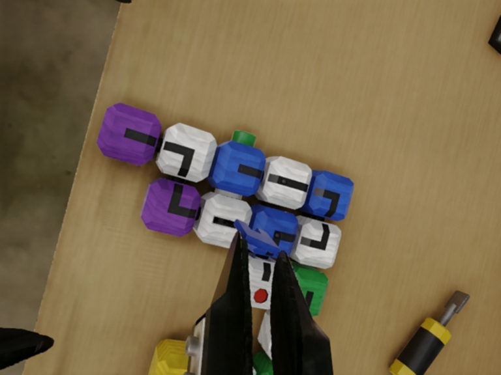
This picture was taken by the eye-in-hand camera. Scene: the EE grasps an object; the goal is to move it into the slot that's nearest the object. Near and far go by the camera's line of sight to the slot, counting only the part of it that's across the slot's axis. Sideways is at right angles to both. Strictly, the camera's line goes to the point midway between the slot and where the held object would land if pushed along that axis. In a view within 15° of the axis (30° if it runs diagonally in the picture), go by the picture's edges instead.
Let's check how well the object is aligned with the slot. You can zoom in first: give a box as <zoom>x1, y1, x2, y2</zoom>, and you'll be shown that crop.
<zoom>160, 140, 270, 250</zoom>
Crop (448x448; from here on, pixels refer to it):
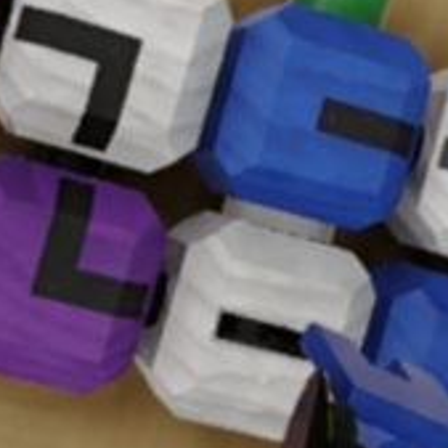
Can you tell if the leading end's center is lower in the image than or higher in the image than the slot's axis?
Higher
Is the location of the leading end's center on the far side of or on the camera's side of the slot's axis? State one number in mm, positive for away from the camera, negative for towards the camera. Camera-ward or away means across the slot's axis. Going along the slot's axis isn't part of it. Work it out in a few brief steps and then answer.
Leading end at [360, 350], slot at [275, 339]
Gap along the axis ≈ 42.9 mm
Pushed straight in, it lands at [265, 300]
Its miss has a component of 27.4 px towards the camera
Scale that way ≈ 6.84 px/mm
Offset = 27.4 / 6.84 = 4.0 mm
Answer: -4.0
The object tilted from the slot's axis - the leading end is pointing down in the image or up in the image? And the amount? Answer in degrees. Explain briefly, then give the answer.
Leading end at [360, 350]
20 mm back along its center line: [410, 420]
If it were straight, that would be at [422, 383]
The difference has a component of 38.3 px down in the image
At about 10.12 px/mm, that's 38.3 / 10.12 = 3.8 mm
Its tail end leans asin(3.8 / 20) = 11° that way, so its leading end points up in the image
Answer: Up, 11°
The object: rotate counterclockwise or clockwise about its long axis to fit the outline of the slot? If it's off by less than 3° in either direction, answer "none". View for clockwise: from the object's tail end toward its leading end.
Counterclockwise
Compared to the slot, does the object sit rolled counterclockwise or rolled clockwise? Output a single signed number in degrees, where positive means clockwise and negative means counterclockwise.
9
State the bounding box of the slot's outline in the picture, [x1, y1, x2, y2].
[216, 311, 333, 363]
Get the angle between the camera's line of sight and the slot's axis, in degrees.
17°
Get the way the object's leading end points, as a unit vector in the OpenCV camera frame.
[-0.26, -0.25, 0.93]
